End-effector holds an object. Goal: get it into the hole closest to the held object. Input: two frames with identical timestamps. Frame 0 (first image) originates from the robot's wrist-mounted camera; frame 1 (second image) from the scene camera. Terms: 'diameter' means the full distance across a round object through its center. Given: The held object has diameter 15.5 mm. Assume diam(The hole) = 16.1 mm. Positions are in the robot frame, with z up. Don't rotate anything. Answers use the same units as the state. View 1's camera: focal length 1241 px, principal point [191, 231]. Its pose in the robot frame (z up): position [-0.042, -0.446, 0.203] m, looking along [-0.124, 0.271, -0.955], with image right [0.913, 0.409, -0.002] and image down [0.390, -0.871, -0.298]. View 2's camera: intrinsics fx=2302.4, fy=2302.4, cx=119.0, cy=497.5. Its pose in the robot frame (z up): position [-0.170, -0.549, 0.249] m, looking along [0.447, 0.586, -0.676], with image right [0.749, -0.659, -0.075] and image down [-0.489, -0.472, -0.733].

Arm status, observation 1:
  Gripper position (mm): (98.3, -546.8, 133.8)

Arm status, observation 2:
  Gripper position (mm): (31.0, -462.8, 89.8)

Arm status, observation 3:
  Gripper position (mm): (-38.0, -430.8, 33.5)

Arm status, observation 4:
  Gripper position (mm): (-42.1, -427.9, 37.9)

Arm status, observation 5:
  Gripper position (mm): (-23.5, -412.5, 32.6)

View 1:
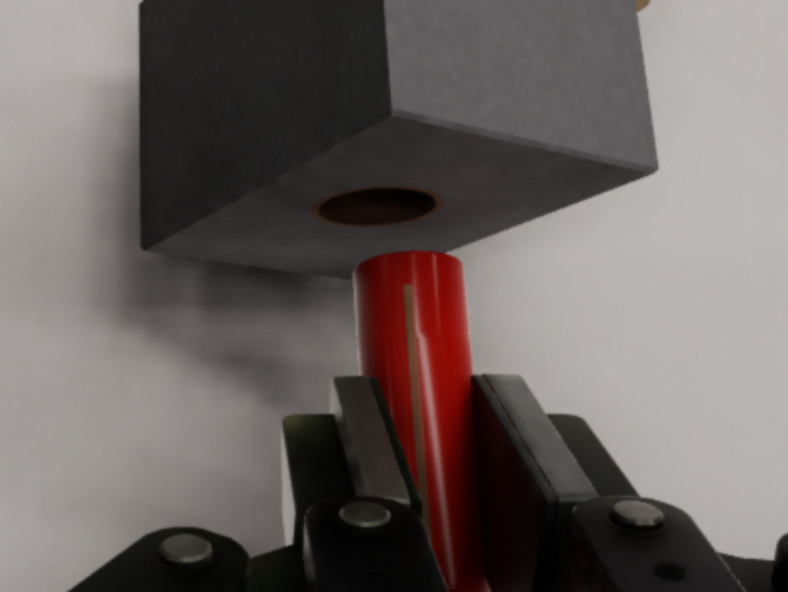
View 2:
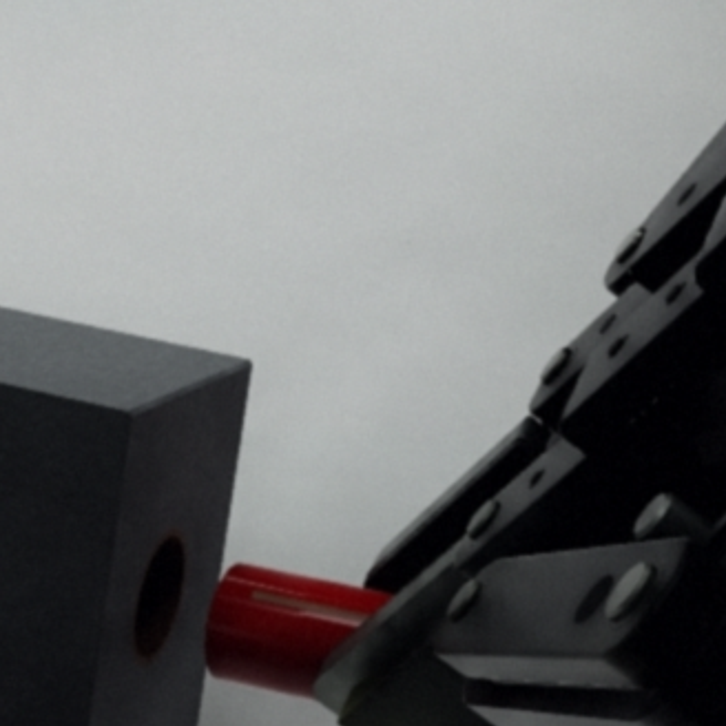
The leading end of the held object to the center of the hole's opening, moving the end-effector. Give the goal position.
(-30.9, -408.3, 39.3)

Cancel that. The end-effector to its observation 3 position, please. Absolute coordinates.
(-38.0, -430.8, 33.5)
